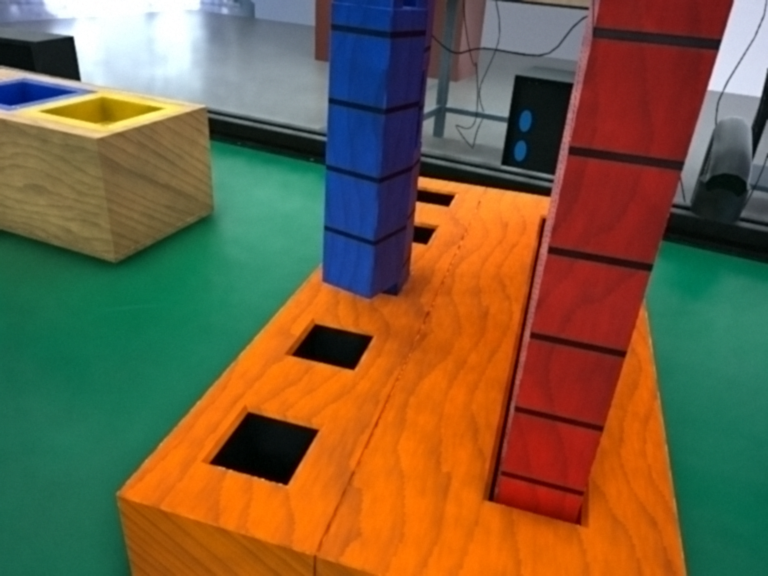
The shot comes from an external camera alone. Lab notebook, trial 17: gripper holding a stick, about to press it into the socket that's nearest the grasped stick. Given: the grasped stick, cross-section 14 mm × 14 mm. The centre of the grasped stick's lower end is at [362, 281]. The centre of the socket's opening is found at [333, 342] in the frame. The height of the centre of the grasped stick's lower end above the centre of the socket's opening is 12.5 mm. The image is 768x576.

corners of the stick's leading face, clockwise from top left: [320, 282], [355, 263], [402, 280], [370, 300]
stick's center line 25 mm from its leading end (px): [368, 180]
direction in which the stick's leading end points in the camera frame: [-0.08, 0.89, 0.45]
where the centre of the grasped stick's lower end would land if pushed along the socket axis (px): [359, 325]
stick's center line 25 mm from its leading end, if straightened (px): [367, 181]
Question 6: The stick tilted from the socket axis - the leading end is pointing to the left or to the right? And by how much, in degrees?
1 degree left
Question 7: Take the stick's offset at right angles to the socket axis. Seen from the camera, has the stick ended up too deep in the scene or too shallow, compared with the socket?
Too deep
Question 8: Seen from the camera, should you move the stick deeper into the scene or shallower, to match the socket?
Shallower
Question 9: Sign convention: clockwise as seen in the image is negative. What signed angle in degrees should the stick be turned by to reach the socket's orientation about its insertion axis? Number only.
16
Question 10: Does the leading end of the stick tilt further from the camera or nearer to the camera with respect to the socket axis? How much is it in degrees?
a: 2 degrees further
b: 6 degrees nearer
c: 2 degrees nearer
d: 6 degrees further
c
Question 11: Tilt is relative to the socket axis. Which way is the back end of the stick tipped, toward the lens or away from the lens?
Away from the lens
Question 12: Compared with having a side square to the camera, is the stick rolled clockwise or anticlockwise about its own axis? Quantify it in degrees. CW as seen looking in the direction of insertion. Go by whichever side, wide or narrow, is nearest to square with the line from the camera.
33 degrees clockwise
